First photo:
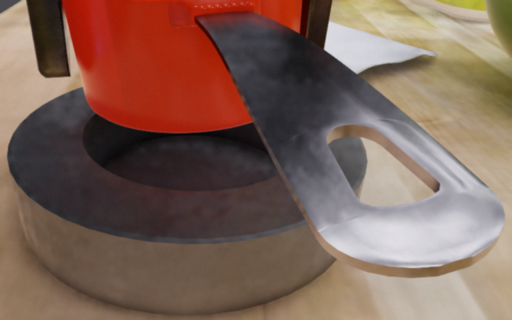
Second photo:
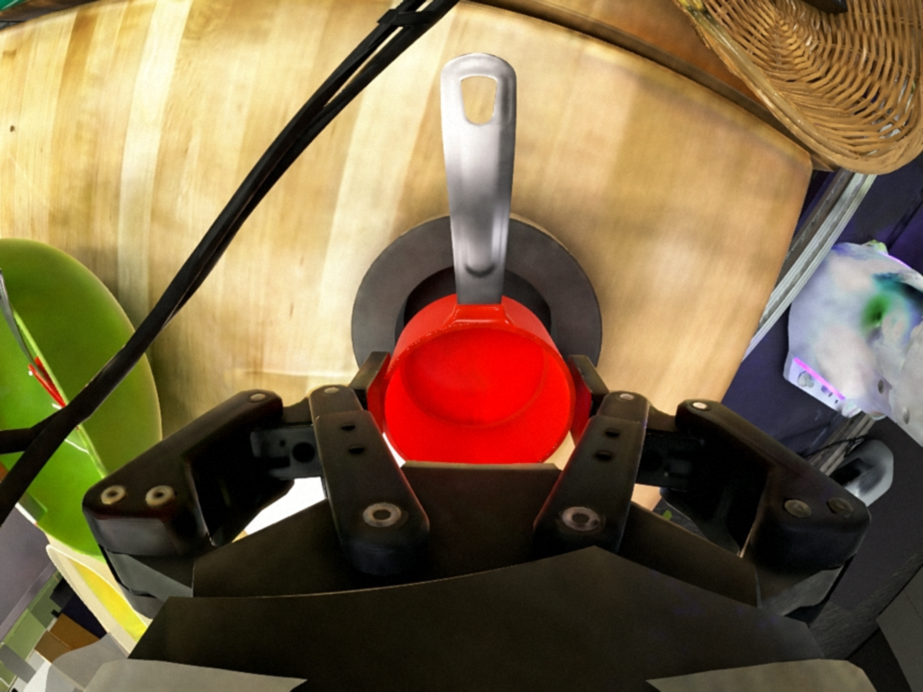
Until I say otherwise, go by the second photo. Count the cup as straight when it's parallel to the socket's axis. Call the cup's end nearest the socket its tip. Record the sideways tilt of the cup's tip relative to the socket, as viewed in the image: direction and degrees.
Left, 5°
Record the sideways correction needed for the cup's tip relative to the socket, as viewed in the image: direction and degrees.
Right, 5°
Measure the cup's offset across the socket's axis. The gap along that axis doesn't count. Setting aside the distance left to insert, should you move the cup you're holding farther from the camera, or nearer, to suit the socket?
Nearer
